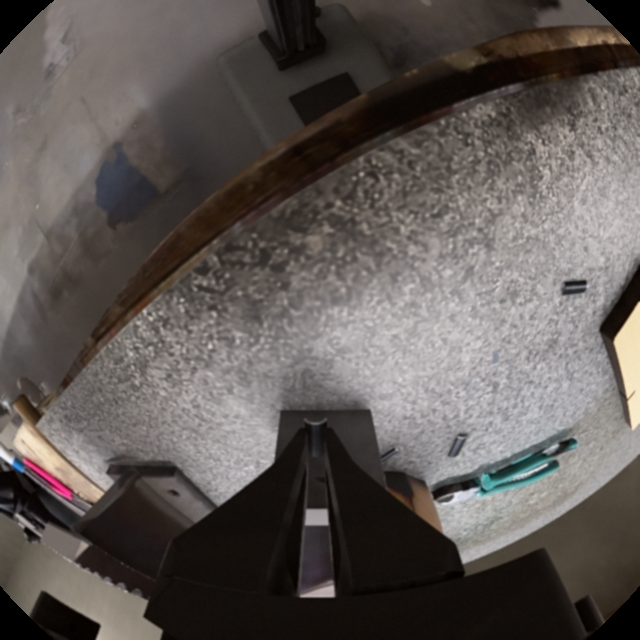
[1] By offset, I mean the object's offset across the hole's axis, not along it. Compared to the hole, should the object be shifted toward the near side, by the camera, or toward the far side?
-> Toward the near side, 2.0 mm.
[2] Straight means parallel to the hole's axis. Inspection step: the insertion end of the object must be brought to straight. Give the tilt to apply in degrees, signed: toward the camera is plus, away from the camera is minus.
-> 4.3°
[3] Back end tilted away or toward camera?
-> toward
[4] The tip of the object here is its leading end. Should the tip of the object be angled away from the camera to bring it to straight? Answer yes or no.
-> no
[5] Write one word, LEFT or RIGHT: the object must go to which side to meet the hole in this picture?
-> RIGHT
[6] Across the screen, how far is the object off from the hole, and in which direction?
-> 4.1 mm to the left
